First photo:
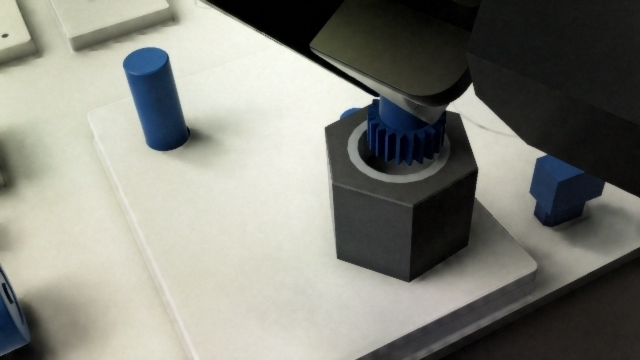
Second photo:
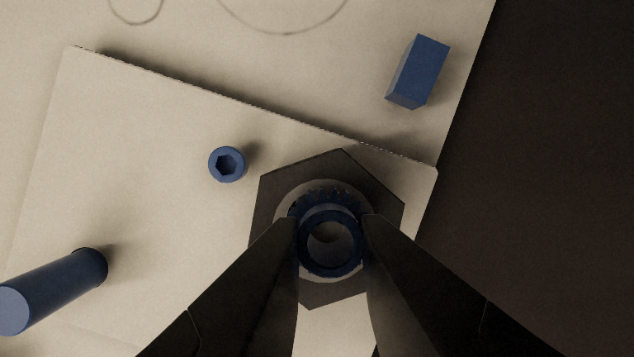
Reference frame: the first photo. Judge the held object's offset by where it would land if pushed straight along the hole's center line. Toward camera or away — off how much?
1.4 mm away from the camera.

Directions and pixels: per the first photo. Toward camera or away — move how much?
1.4 mm toward the camera.

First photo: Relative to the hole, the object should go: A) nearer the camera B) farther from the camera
A

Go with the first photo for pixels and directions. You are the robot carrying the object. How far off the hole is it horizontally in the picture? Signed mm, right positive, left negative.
+1.9 mm

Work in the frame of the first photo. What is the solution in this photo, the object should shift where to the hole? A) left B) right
A
